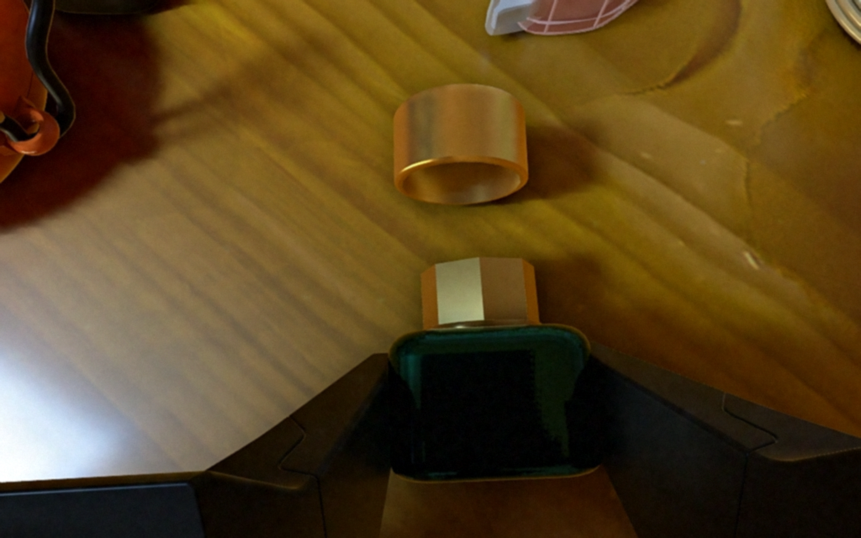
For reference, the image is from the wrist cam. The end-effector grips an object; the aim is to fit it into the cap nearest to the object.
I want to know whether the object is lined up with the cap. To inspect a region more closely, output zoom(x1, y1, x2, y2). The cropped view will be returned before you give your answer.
zoom(220, 68, 690, 538)
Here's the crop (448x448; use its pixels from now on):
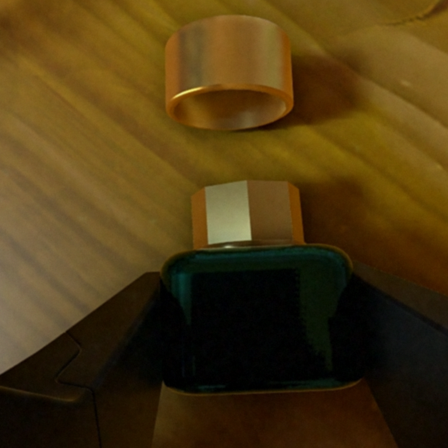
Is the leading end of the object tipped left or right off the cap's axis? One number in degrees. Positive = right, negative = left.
-1.6
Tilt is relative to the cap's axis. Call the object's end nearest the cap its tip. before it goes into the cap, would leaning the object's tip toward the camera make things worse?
no
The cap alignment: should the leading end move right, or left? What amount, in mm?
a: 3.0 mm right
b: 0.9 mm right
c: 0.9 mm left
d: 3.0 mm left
d
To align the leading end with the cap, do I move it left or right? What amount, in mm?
3.0 mm left
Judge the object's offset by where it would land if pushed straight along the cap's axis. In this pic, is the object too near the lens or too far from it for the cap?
Too far
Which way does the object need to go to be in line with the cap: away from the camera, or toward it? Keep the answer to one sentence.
It needs to go toward the camera.
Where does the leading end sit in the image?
x=244, y=191
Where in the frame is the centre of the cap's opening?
x=229, y=111
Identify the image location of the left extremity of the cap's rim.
x=173, y=114
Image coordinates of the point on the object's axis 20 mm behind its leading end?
x=250, y=276
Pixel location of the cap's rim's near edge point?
x=227, y=89
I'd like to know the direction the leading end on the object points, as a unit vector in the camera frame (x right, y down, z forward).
[-0.04, -0.97, 0.24]
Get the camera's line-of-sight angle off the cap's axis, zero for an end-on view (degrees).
69.8
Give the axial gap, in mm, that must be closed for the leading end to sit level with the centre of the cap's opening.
19.1 mm
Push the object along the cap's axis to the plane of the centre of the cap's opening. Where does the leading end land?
x=241, y=114
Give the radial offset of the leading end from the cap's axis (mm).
4.2
